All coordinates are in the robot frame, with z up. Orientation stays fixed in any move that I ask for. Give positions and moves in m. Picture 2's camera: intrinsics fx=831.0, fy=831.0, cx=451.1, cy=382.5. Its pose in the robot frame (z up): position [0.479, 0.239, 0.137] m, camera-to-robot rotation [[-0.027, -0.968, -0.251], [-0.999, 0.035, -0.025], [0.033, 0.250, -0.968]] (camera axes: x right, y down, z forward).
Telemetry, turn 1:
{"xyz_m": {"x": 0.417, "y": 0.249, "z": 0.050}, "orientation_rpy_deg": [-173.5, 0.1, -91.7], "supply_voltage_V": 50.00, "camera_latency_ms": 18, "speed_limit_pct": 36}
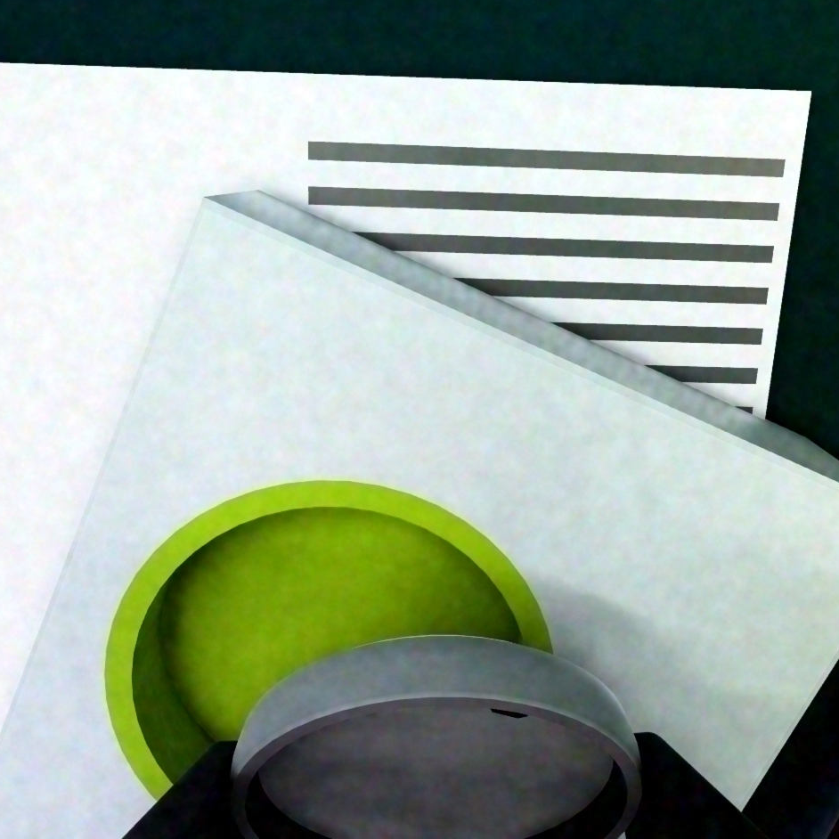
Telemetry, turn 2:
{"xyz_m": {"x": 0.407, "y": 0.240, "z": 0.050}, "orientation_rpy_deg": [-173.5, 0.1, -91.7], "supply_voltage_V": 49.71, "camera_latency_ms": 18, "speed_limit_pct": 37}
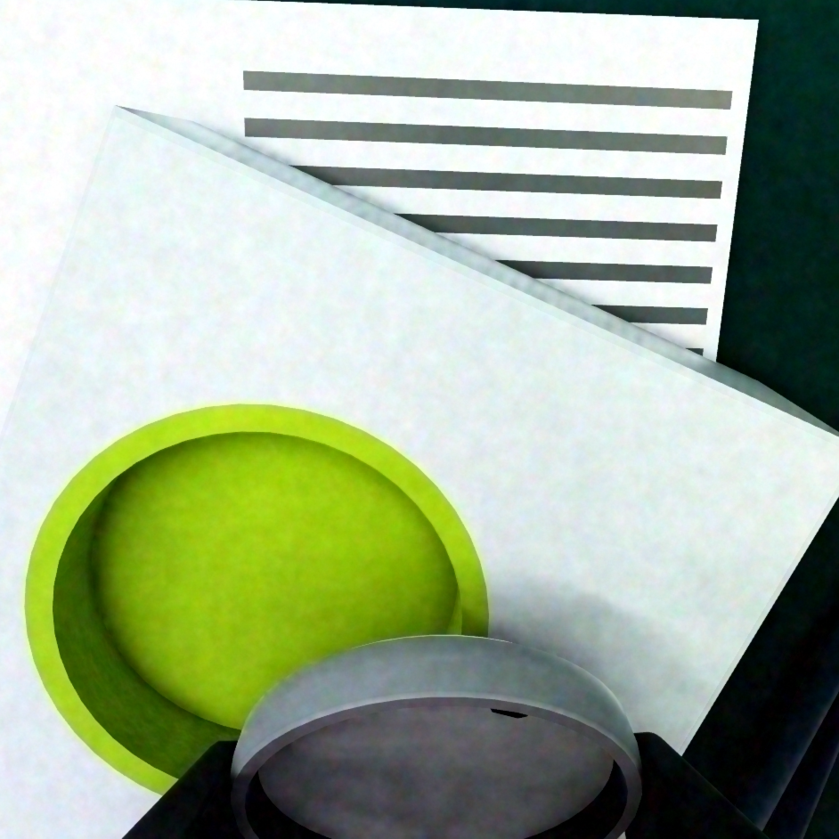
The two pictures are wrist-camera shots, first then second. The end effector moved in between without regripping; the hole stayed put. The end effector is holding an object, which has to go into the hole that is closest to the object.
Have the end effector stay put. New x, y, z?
{"x": 0.407, "y": 0.240, "z": 0.050}
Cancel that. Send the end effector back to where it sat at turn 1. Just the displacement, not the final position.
{"x": 0.010, "y": 0.009, "z": 0.000}
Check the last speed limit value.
37%
